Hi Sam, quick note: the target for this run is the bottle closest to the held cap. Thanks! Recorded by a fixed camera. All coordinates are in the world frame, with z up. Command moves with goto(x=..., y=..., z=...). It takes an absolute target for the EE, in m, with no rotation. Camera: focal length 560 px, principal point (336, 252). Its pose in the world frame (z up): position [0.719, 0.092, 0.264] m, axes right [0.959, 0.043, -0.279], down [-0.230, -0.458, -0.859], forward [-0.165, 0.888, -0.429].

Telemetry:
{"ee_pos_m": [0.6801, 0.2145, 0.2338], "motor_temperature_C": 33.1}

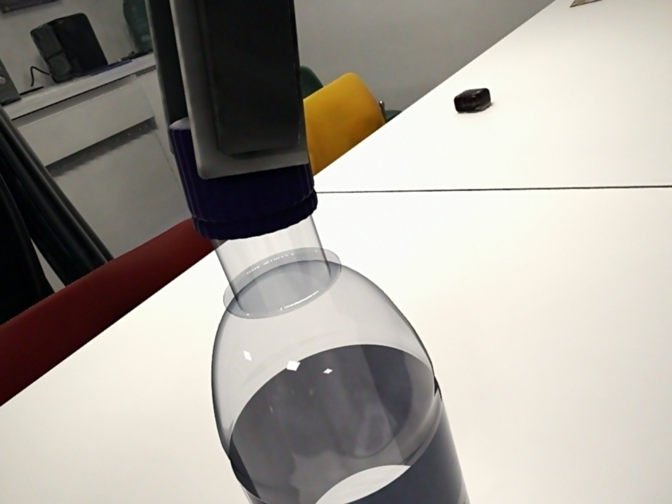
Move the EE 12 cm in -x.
goto(x=0.5601, y=0.2145, z=0.2338)
